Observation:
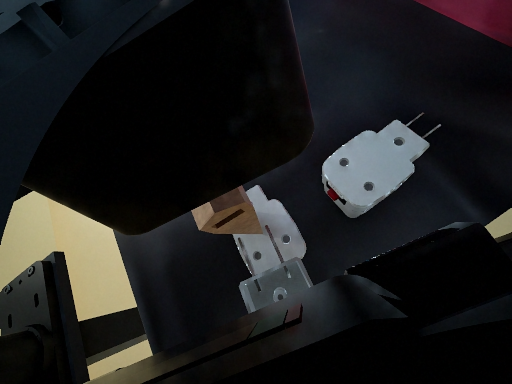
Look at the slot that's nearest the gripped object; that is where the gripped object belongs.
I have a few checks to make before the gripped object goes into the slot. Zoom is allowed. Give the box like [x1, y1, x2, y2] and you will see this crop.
[190, 190, 350, 350]
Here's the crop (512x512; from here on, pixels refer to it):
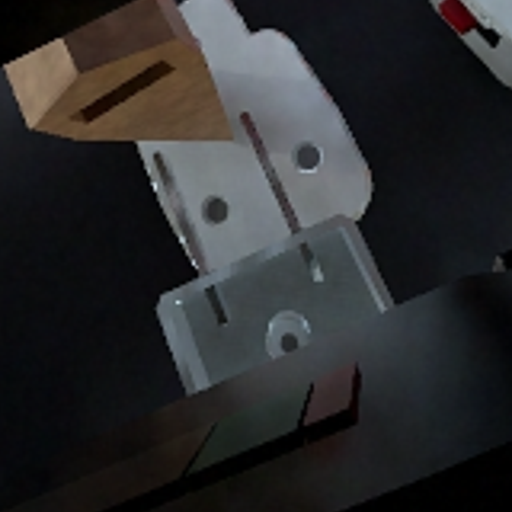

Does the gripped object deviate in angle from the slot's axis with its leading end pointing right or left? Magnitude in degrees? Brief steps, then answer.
Leading end at (201, 134)
20 mm back along its center line: (264, 281)
If it were straight, that would be at (274, 276)
The difference has a component of 11.1 px left
At about 8.11 px/mm, that's 11.1 / 8.11 = 1.4 mm
Its rear end leans asin(1.4 / 20) = 4° that way, so its leading end points right
=> 4° right

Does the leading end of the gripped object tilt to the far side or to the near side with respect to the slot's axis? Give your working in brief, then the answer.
If it were straight, the gripped object would be seen about 76° from end-on
It's seen about 80° from end-on
Its rear end leans 80 - 76 = 4° to the far side, so its leading end points to the near side
=> near side

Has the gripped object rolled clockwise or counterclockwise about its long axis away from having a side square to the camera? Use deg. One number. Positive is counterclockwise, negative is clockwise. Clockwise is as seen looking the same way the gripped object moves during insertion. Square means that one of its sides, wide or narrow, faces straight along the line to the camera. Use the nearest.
3

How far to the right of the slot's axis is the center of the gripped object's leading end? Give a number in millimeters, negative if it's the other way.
6.9

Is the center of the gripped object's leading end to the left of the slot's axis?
no

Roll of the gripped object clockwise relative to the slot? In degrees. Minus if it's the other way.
10

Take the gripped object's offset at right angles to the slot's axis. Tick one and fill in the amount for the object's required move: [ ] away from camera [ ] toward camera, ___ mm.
Toward camera, 5.2 mm
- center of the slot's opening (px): (122, 93)
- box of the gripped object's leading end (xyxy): [150, 110, 249, 158]
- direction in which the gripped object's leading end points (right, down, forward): [-0.39, -0.86, 0.34]
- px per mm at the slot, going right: 7.7
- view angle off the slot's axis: 70°
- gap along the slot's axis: 8.5 mm
